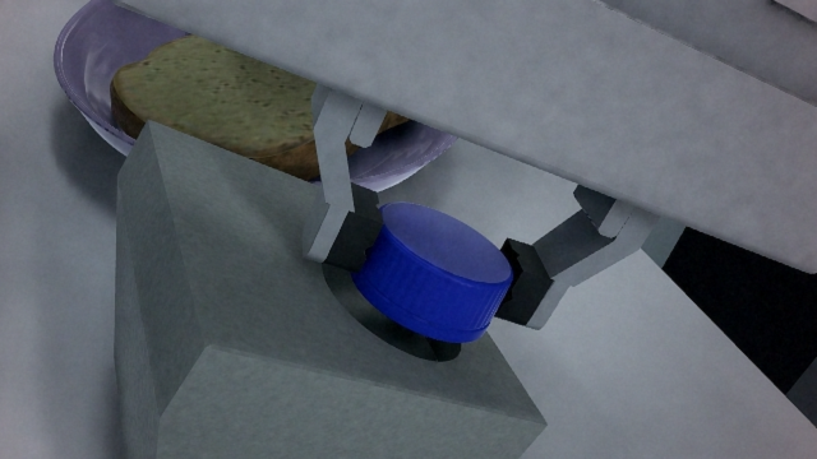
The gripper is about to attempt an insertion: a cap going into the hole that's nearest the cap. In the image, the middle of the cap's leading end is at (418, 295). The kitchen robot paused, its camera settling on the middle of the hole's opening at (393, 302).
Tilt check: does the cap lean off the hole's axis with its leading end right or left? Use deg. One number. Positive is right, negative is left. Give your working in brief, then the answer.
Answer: Leading end at (418, 295)
10 mm back along its center line: (434, 265)
If it were straight, that would be at (439, 267)
The difference has a component of 4.9 px left
At about 3.78 px/mm, that's 4.9 / 3.78 = 1.3 mm
Its back end leans asin(1.3 / 10) = 7° that way, so its leading end points right
So: 7
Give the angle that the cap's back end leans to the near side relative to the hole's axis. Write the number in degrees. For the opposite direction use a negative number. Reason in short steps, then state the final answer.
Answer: If it were straight, the cap would be seen about 68° from end-on
It's seen about 64° from end-on
Its back end leans 68 - 64 = 4° to the near side, so its leading end points to the far side
So: 4
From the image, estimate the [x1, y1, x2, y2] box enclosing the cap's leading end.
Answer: [349, 251, 485, 343]
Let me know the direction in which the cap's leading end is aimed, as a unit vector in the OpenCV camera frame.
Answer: [-0.42, 0.82, 0.38]
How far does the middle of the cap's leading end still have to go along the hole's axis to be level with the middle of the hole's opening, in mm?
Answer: 6.2 mm
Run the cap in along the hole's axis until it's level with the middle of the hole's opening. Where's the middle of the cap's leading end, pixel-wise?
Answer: (405, 312)
